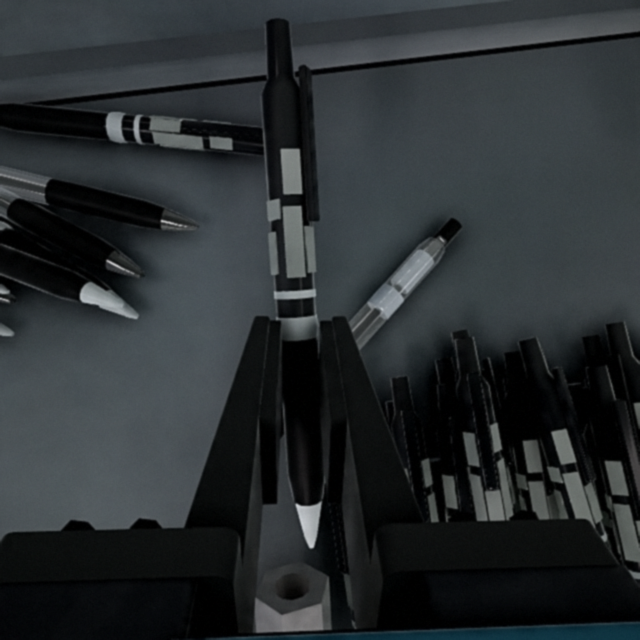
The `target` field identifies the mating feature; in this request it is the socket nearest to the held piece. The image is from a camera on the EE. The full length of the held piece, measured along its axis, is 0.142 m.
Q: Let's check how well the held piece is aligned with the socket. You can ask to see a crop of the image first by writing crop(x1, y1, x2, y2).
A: crop(190, 350, 480, 640)
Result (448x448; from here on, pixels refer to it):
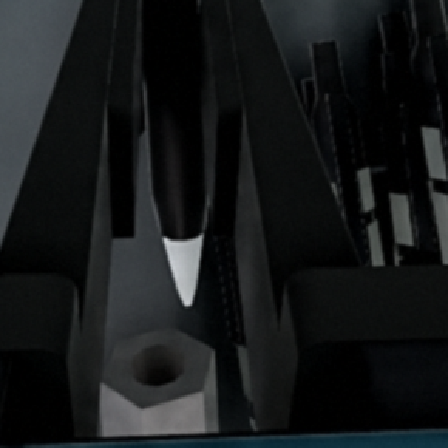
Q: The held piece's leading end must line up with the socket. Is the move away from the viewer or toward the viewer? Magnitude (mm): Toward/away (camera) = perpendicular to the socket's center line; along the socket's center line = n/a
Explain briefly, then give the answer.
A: Leading end at (187, 304), socket at (158, 364)
Gap along the axis ≈ 17.2 mm
Pushed straight in, it lands at (192, 387)
Its miss has a component of 26.5 px toward the viewer
Scale that way ≈ 3.65 px/mm
Offset = 26.5 / 3.65 = 7.3 mm
So: Away, 7.3 mm
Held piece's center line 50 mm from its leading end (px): (170, 46)
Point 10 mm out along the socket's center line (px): (155, 318)
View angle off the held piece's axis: 56 degrees
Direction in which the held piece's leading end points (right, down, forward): [0.06, 0.99, 0.12]
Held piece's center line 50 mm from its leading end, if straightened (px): (173, 45)
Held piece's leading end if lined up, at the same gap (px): (153, 284)
